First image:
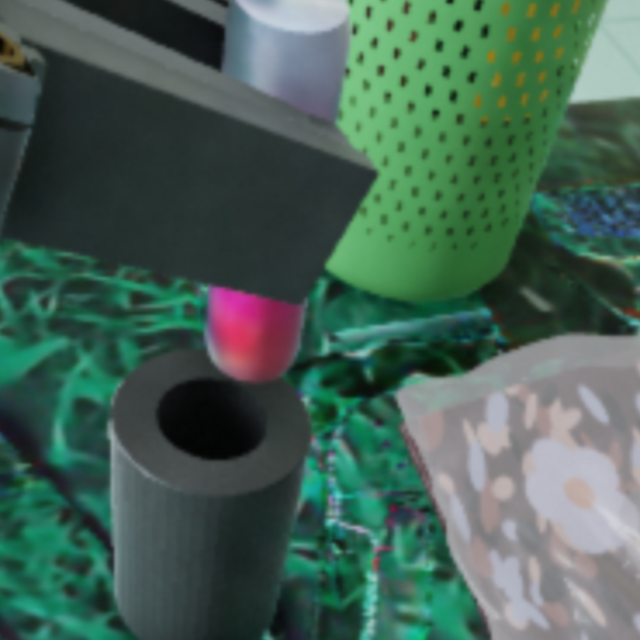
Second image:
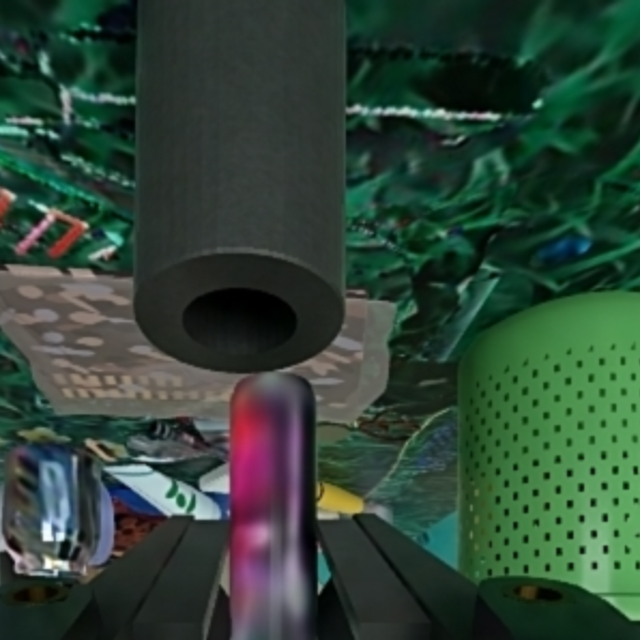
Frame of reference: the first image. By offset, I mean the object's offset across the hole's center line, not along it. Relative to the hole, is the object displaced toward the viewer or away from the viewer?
Away from the viewer
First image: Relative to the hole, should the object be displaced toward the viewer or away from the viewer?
Toward the viewer
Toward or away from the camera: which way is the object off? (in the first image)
Away from the camera
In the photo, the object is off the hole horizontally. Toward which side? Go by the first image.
The right side
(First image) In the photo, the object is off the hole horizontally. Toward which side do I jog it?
The left side
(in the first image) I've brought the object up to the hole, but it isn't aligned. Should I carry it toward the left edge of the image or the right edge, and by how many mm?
The left edge, 6 mm
